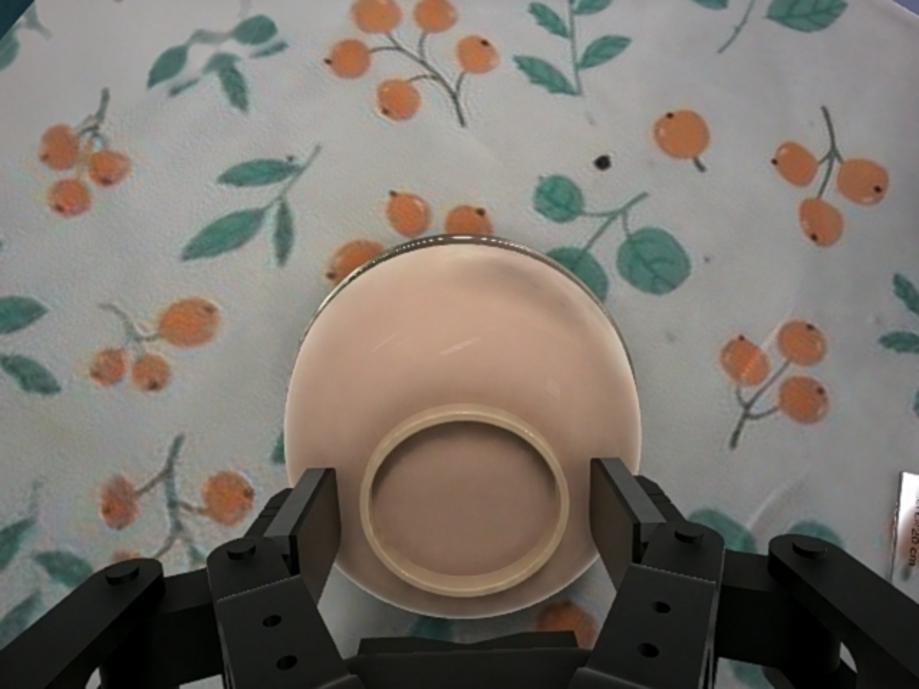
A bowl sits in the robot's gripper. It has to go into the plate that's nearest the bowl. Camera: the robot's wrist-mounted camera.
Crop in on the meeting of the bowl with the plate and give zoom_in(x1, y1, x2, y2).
zoom_in(140, 119, 710, 689)
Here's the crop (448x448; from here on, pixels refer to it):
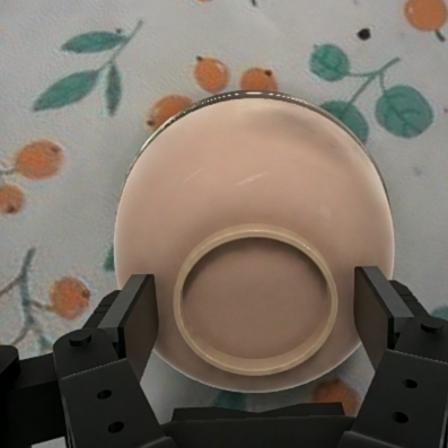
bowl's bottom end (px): (253, 233)
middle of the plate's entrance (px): (253, 223)
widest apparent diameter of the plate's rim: 264 px
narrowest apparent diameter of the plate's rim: 260 px
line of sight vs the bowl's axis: 23°

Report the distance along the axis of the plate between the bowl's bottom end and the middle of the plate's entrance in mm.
Can't tell exactly from nearly end-on: roughly 12 to 36 mm. A side view would help.
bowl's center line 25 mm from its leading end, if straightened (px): (253, 231)

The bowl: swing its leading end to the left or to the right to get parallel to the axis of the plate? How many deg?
0°

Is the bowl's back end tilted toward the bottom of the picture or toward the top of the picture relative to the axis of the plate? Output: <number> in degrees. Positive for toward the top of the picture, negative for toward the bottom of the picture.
-25

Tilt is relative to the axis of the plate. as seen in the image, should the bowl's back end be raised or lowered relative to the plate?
it should be raised.

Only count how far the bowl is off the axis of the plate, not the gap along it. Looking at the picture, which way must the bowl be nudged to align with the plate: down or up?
Up

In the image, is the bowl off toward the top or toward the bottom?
Bottom
